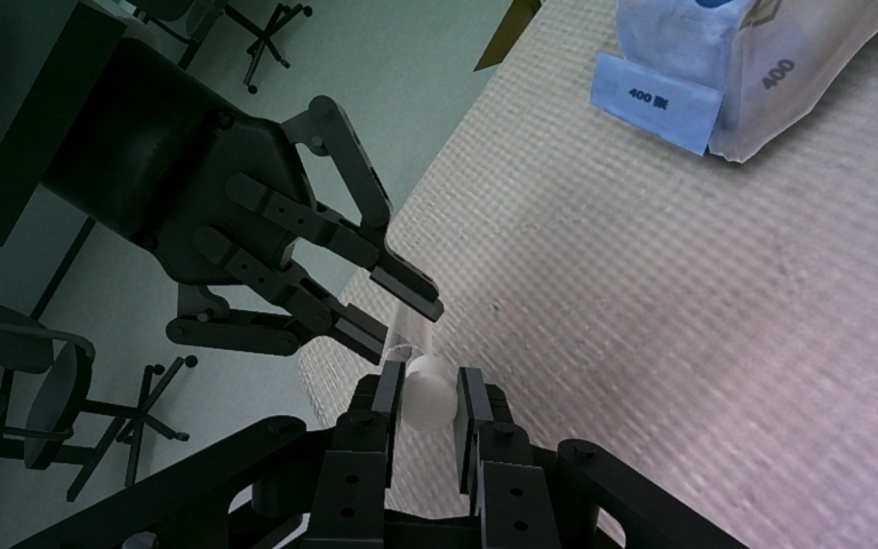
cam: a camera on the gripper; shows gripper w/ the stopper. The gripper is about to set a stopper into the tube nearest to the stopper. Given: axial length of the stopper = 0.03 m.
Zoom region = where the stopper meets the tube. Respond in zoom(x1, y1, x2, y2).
zoom(350, 310, 490, 450)
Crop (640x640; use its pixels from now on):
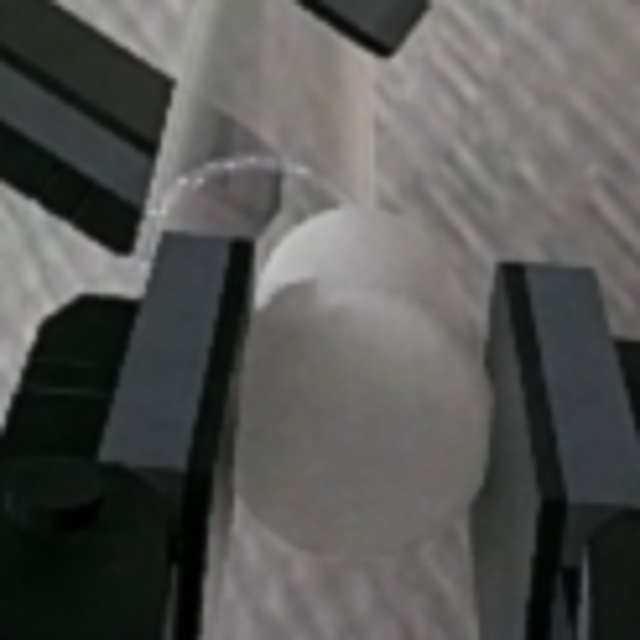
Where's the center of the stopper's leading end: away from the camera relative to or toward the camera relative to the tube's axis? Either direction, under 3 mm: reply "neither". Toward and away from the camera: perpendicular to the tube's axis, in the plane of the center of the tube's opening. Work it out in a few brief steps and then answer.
Leading end at (357, 301), tube at (255, 275)
Gap along the axis ≈ 1.2 mm
Pushed straight in, it lands at (357, 296)
Its miss has a component of 15.5 px away from the camera
Scale that way ≈ 11.64 px/mm
Offset = 15.5 / 11.64 = 1.3 mm
Answer: neither
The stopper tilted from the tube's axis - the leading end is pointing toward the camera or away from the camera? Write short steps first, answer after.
If it were straight, the stopper would be seen about 22° from end-on
It's seen about 17° from end-on
Its tail end leans 22 - 17 = 5° toward the camera, so its leading end points away from the camera
Answer: away
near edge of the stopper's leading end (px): (363, 202)
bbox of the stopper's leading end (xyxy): [257, 202, 457, 399]
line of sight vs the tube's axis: 22 degrees
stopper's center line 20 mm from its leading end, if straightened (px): (357, 408)
